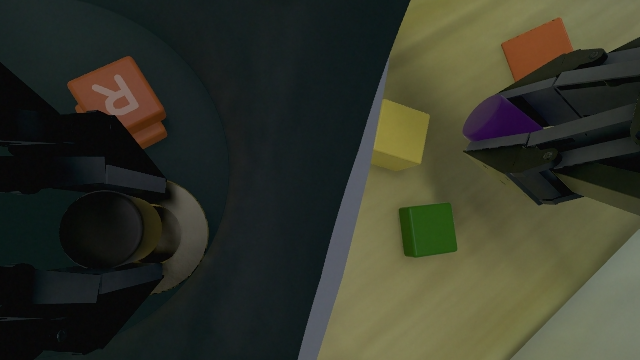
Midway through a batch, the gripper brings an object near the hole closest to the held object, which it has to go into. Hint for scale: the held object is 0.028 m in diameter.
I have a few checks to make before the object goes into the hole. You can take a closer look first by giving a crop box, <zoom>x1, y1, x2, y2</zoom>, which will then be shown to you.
<zoom>50, 140, 210, 300</zoom>
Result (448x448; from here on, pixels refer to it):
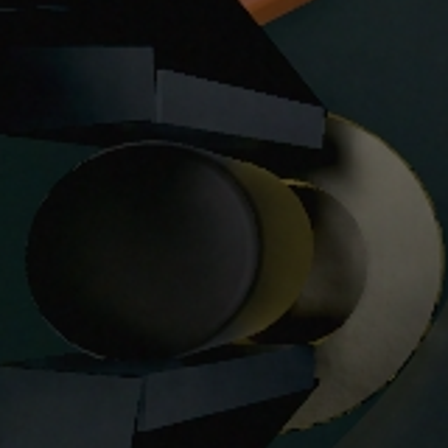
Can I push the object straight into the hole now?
Not yet. Swing the object's rear end 5° right, pivoting on its leading end. Shift the object 0.69 cm right and 0.28 cm down in the image. Then slide it straight in.
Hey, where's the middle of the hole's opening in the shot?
(274, 267)
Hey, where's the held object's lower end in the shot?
(219, 250)
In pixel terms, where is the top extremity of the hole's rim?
(279, 179)
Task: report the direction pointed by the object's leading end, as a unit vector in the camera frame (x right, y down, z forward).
[-0.19, 0.12, 0.97]
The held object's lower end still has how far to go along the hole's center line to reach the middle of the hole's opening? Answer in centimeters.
Can't tell exactly from nearly end-on: about 0.00 to 1.40 cm. A side view would settle it.
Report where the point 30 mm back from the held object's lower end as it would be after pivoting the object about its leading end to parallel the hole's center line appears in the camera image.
(175, 252)
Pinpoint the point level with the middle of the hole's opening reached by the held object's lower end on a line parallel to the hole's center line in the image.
(229, 250)
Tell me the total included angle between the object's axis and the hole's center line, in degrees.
5°
